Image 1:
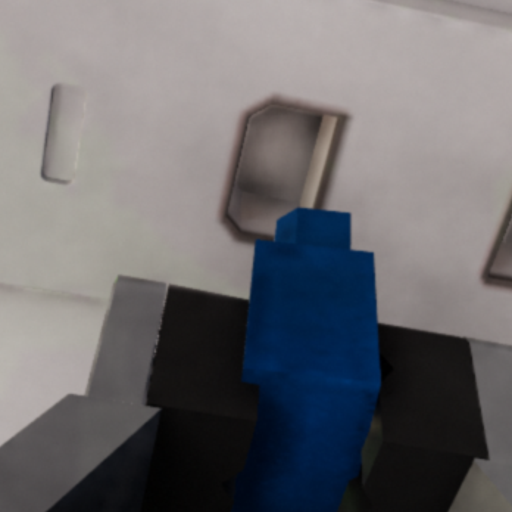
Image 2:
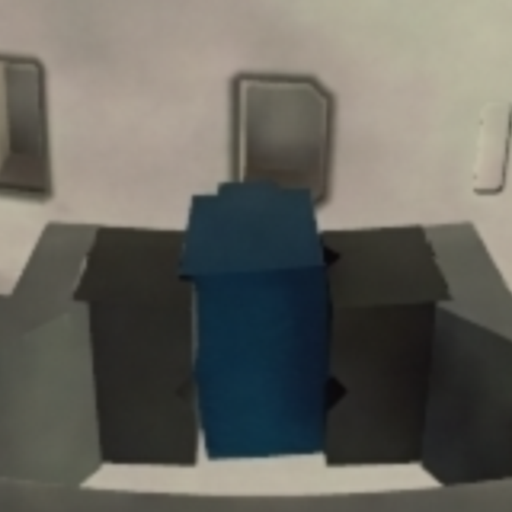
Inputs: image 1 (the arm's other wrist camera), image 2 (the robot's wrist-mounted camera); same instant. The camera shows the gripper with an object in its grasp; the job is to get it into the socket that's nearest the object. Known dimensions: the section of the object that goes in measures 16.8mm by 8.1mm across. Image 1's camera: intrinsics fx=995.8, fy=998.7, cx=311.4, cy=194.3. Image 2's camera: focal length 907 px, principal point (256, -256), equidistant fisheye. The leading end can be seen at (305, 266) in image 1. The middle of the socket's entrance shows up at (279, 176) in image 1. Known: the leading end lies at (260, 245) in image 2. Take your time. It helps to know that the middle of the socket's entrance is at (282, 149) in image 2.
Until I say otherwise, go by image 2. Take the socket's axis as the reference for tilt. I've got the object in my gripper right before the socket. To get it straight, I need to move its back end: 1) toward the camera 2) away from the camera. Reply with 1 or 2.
2
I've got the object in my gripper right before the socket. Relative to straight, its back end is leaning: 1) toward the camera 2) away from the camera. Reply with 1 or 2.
1
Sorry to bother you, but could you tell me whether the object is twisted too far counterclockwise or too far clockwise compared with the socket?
Counterclockwise
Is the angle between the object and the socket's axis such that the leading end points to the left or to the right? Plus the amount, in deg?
left, 3 degrees
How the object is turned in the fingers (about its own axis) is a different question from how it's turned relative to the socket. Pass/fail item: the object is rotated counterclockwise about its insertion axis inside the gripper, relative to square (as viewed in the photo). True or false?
True
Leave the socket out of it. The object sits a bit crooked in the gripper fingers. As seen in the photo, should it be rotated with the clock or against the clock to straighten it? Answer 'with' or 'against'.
with
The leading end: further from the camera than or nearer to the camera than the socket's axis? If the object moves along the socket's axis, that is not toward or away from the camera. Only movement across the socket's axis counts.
further
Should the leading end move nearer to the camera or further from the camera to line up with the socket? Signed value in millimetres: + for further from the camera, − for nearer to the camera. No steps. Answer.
-1.1
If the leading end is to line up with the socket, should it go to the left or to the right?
right
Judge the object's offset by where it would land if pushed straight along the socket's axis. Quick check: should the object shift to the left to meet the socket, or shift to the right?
It should shift to the right.
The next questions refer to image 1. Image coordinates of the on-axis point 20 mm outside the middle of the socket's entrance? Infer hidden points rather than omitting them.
(286, 262)
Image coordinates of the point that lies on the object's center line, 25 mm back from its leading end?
(298, 444)
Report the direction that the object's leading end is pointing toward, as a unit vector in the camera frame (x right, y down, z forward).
[0.02, -0.60, 0.80]
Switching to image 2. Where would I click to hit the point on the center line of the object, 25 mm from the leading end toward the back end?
(263, 367)
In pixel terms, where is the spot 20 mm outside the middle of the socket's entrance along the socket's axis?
(278, 230)
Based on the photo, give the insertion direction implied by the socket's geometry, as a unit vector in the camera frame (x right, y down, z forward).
[0.05, -0.05, 1.00]
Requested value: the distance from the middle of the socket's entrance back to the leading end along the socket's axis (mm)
21.8 mm
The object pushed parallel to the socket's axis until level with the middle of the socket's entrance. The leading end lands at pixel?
(268, 155)
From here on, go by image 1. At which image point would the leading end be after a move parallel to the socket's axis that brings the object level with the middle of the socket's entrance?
(294, 172)
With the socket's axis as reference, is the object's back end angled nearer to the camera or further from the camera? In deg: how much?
further, 6 degrees
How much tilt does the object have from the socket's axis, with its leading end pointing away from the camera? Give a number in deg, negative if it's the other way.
-6
